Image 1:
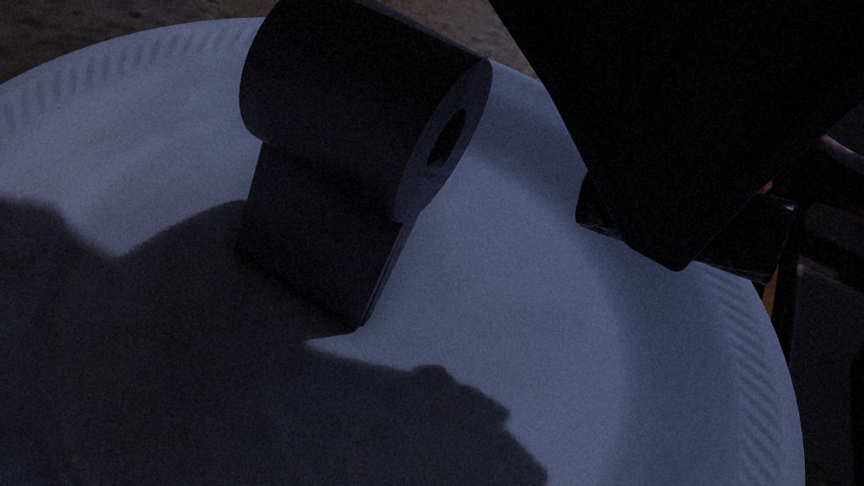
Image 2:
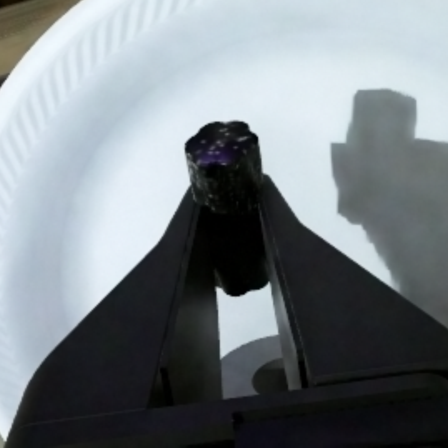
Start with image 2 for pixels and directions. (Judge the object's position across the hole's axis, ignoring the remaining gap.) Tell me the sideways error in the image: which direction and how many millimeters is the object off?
Left, 6.4 mm
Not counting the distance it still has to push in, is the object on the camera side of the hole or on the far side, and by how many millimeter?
On the camera side, 2.5 mm.
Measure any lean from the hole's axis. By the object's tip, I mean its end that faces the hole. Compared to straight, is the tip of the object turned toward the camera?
No
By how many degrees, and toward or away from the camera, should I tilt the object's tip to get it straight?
18.1 degrees, toward the camera.
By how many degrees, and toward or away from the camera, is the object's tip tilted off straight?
18.1 degrees, away from the camera.
